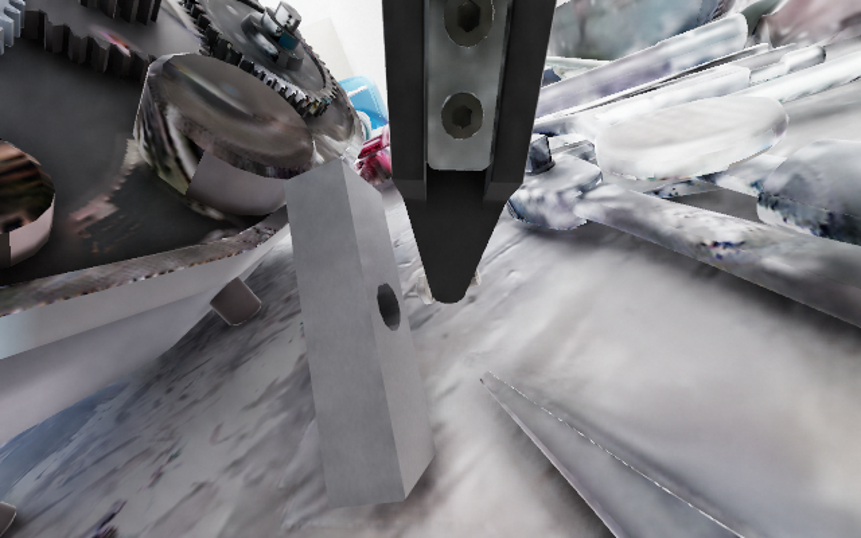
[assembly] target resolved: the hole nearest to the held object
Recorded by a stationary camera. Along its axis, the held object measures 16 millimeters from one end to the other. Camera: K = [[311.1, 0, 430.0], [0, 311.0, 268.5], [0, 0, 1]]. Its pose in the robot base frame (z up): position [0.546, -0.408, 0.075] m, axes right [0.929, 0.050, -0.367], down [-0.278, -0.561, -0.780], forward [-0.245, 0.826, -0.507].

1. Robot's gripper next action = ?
It's lined up and straight, so slide it straight in.
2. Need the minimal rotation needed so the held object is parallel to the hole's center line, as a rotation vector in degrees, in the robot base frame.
[0, 0, 1]
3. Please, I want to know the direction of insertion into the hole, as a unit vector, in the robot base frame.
[-1.00, 0.00, 0.00]
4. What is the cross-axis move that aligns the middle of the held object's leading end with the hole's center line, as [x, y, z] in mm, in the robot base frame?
[0.0, -1.6, -0.9]
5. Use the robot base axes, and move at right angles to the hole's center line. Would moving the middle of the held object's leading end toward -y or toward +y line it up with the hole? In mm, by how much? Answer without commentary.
-y, 2 mm
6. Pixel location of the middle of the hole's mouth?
(389, 306)
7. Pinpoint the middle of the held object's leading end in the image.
(418, 291)
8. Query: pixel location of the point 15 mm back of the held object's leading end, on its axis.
(475, 275)
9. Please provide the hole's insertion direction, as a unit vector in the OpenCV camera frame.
[-0.93, 0.28, 0.24]
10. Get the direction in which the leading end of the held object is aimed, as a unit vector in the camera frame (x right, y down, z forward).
[-0.93, 0.27, 0.26]
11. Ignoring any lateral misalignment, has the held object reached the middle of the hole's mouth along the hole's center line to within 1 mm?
no
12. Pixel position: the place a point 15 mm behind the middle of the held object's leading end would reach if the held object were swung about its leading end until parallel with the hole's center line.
(475, 275)
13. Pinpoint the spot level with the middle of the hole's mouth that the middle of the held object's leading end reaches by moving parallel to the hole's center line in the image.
(389, 299)
